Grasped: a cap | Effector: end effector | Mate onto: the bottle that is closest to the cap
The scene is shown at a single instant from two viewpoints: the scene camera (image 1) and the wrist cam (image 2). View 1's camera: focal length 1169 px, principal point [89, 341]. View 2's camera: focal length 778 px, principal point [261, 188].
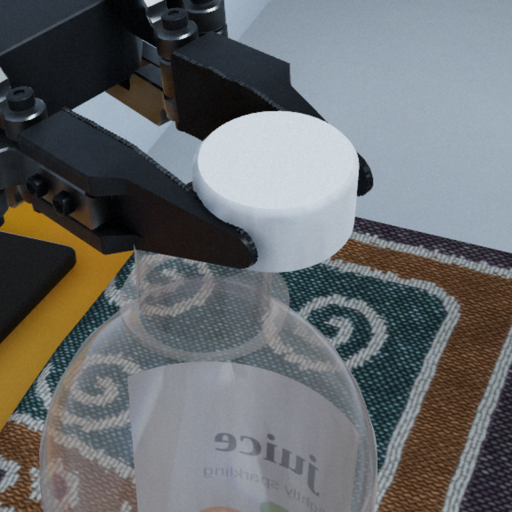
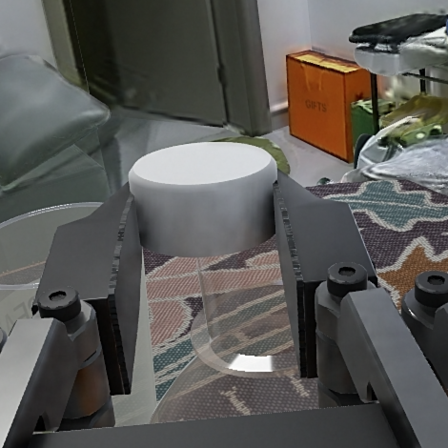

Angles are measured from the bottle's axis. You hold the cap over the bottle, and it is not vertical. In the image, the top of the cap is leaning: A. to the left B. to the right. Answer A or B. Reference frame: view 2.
B
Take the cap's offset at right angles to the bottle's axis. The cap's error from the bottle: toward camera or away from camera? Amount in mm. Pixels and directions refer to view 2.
Away from camera, 9.4 mm.
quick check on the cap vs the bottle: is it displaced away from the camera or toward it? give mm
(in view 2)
away from the camera, 9.4 mm
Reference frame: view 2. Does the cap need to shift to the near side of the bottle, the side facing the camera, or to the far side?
near
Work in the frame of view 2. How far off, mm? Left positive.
11.4 mm
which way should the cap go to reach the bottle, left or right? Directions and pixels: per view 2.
right
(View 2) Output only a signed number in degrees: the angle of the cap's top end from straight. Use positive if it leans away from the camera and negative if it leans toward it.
3
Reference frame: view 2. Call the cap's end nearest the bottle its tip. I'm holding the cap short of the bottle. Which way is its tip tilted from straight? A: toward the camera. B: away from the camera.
A
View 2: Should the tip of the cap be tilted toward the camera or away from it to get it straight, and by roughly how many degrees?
Away from the camera, 3°
